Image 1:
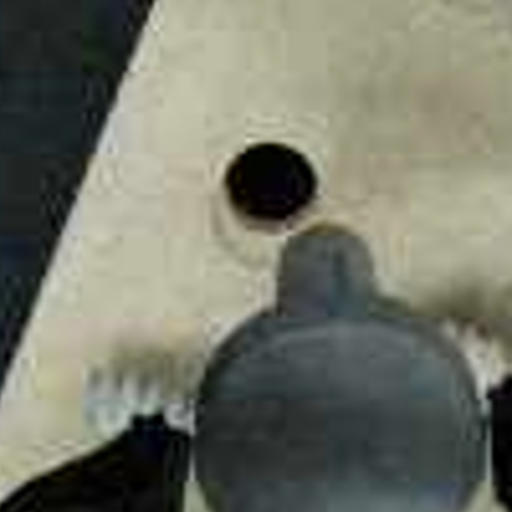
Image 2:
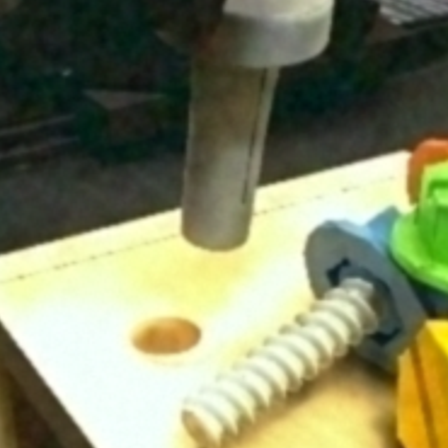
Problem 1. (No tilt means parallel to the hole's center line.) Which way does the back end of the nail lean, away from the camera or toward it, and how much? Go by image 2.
Toward the camera, 5.7 degrees.

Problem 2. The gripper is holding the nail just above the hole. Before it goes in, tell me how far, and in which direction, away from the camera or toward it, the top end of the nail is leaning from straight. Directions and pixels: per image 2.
5.7 degrees, toward the camera

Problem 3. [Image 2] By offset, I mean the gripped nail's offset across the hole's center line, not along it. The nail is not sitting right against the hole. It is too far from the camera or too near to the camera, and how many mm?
Too far from the camera, by 1.5 mm.

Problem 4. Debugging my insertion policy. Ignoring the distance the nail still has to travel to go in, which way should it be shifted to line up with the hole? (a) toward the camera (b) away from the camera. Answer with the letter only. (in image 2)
a

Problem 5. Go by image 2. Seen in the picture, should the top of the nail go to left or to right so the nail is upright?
left

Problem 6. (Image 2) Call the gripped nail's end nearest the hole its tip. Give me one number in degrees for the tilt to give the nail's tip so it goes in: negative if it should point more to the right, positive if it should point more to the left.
-7.3°

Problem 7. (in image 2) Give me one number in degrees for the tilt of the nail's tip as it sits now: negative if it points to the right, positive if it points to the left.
+7.3°

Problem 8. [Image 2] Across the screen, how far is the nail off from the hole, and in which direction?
11.0 mm to the right
